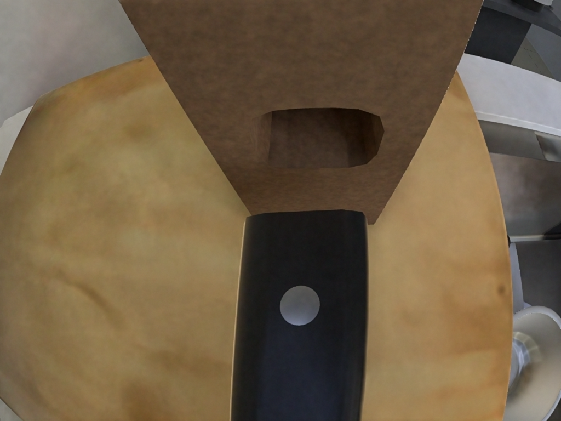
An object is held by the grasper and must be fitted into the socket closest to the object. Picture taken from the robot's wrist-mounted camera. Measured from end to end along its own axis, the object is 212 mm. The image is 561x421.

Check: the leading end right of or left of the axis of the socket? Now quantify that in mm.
Left, 2.4 mm
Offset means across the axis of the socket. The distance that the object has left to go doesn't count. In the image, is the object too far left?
Yes
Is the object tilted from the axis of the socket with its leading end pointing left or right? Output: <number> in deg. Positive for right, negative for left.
0
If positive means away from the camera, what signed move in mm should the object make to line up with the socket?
-9.4 mm
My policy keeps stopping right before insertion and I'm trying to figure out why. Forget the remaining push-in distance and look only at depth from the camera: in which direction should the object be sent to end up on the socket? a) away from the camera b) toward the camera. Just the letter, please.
b
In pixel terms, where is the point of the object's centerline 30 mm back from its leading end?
[301, 363]
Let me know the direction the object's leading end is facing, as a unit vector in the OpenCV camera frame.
[0.05, -0.93, 0.36]
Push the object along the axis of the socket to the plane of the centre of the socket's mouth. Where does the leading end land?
[306, 164]
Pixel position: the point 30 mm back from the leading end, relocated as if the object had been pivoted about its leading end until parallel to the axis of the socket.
[301, 362]
